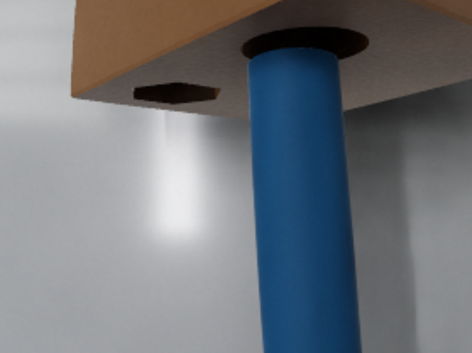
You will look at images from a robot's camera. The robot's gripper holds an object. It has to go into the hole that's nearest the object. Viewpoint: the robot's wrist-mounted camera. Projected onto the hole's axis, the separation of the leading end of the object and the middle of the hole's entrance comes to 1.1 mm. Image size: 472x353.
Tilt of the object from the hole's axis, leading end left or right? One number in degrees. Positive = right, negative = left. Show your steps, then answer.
Leading end at (292, 61)
30 mm back along its center line: (308, 288)
If it were straight, that would be at (307, 287)
The difference has a component of 0.8 px right
At about 7.94 px/mm, that's 0.8 / 7.94 = 0.1 mm
Its rear end leans asin(0.1 / 30) = 0° that way
So: 0
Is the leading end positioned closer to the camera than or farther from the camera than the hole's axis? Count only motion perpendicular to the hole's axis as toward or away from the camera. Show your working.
Leading end at (292, 61), hole at (305, 47)
Gap along the axis ≈ 1.1 mm
Pushed straight in, it lands at (292, 54)
Its miss has a component of 5.5 px farther from the camera
Scale that way ≈ 2.16 px/mm
Offset = 5.5 / 2.16 = 2.5 mm
So: farther
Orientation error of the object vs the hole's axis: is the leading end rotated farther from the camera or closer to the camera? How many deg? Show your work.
If it were straight, the object would be seen about 74° from end-on
It's seen about 72° from end-on
Its rear end leans 74 - 72 = 2° closer to the camera, so its leading end points farther from the camera
So: 2 degrees farther
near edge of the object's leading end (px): (291, 46)
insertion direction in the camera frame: [-0.07, -0.95, 0.29]
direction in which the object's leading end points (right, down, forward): [-0.07, -0.94, 0.33]
